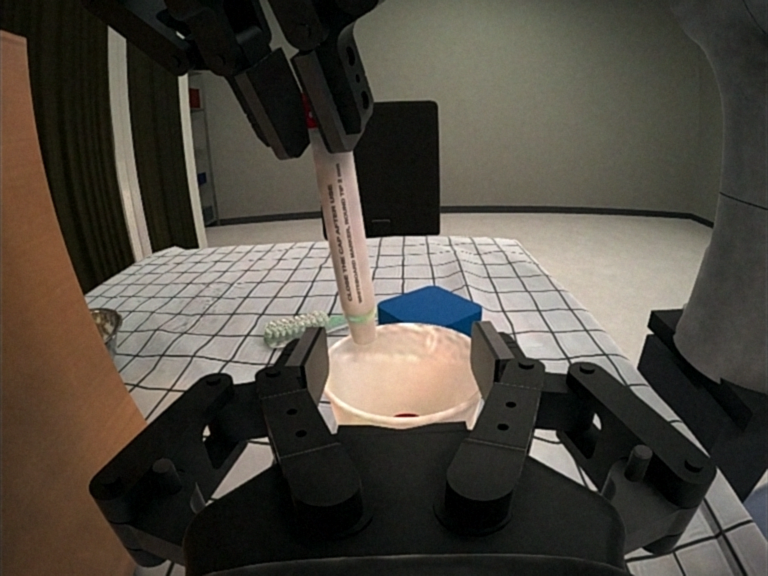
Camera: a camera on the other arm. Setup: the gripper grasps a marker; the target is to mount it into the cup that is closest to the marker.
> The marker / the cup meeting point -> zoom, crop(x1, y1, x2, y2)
crop(200, 170, 570, 540)
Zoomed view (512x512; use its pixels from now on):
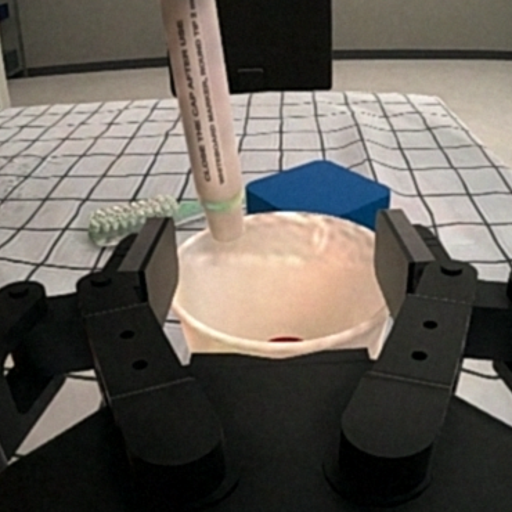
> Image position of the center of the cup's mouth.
[283, 267]
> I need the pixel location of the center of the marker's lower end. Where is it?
[227, 233]
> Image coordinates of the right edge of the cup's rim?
[393, 259]
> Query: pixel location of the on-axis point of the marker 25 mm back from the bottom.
[215, 166]
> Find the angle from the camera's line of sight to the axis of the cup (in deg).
56°
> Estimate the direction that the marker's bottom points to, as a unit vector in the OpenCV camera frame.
[0.13, 0.89, 0.44]
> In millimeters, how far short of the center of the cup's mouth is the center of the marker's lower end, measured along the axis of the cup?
4.7 mm
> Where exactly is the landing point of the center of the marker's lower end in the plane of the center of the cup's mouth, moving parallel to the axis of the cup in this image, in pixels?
[228, 245]
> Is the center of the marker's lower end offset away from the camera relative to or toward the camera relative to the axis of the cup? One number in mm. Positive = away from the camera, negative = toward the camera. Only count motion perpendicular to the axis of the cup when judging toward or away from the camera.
14.9
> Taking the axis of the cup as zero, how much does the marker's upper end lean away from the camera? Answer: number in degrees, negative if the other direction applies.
-3
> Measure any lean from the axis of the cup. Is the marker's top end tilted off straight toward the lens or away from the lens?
Toward the lens, 3 degrees.
